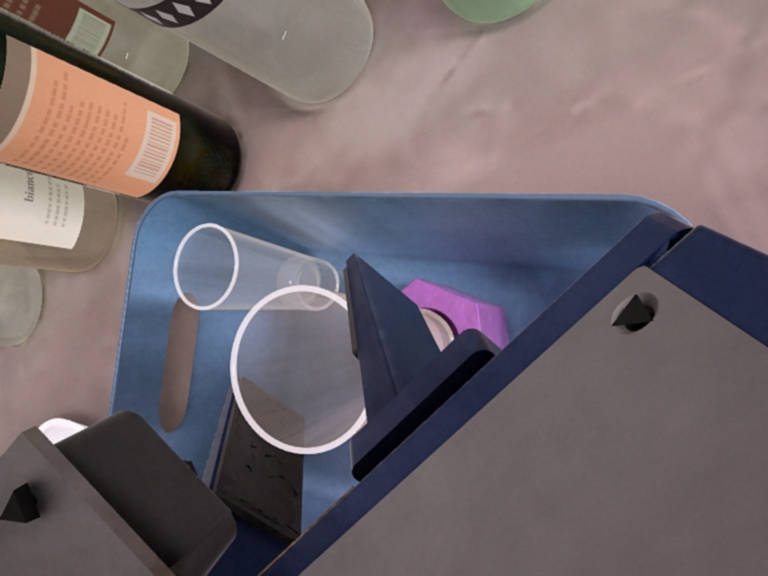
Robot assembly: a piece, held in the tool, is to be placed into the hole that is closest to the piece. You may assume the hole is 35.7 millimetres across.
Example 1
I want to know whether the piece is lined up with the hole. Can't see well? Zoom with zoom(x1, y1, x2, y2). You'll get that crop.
zoom(190, 190, 560, 560)
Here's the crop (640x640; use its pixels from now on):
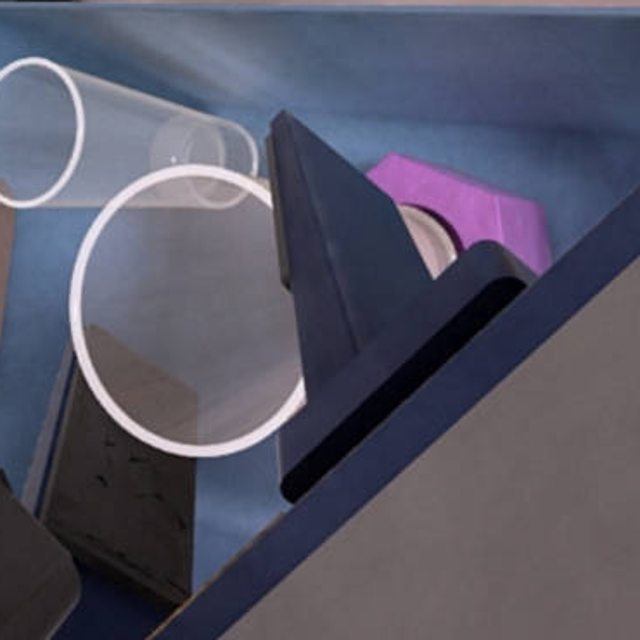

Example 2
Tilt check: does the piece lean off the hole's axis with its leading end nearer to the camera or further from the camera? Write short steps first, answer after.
Leading end at (395, 270)
50 mm back along its center line: (321, 284)
If it were straight, that would be at (296, 271)
The difference has a component of 23.6 px nearer to the camera
At about 4.13 px/mm, that's 23.6 / 4.13 = 5.7 mm
Its tail end leans asin(5.7 / 50) = 7° that way, so its leading end points further from the camera
So: Further

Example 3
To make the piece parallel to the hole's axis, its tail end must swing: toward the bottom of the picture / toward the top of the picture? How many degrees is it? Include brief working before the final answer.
Leading end at (395, 270)
50 mm back along its center line: (321, 284)
If it were straight, that would be at (296, 271)
The difference has a component of 13.0 px toward the bottom of the picture
At about 4.79 px/mm, that's 13.0 / 4.79 = 2.7 mm
Its tail end leans asin(2.7 / 50) = 3° that way, so its leading end points toward the top of the picture
So: 3° up
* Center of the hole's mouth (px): (403, 271)
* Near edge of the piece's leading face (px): (460, 270)
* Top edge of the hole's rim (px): (402, 203)
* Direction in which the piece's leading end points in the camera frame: [0.37, 0.04, 0.93]
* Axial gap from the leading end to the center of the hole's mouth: 4.8 mm
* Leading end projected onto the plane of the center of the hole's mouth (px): (403, 270)
